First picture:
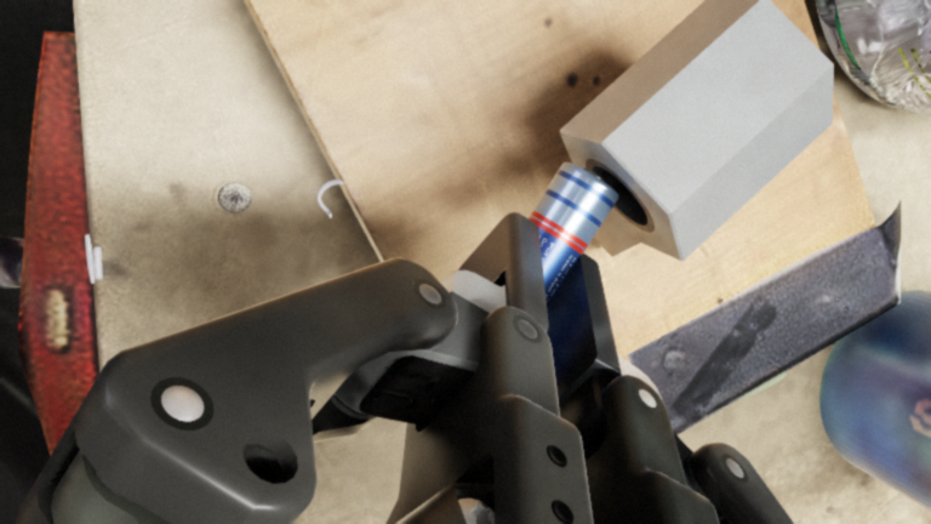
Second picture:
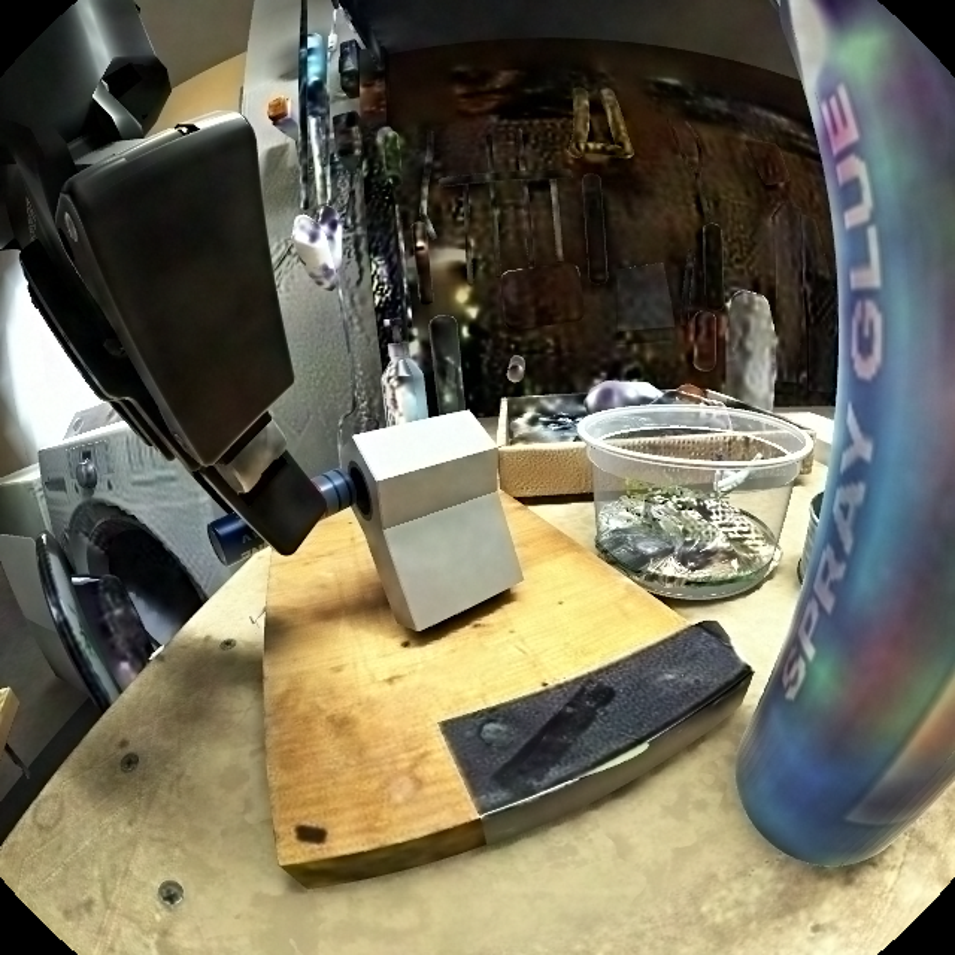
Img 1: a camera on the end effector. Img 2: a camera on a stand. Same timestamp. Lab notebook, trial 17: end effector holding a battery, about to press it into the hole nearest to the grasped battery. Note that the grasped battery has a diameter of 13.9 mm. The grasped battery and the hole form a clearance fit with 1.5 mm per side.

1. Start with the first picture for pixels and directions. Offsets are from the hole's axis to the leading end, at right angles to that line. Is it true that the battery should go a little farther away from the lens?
Yes

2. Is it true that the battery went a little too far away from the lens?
No

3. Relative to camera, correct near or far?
Far

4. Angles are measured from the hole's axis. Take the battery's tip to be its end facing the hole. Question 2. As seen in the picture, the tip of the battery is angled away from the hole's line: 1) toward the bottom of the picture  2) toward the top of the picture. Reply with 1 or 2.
2

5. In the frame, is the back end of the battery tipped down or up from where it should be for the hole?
down

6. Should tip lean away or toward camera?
away

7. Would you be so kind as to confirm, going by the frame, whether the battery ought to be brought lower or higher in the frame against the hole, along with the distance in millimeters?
Lower, 7 mm

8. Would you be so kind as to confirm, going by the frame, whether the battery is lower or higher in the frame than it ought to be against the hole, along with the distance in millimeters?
Higher, 7 mm
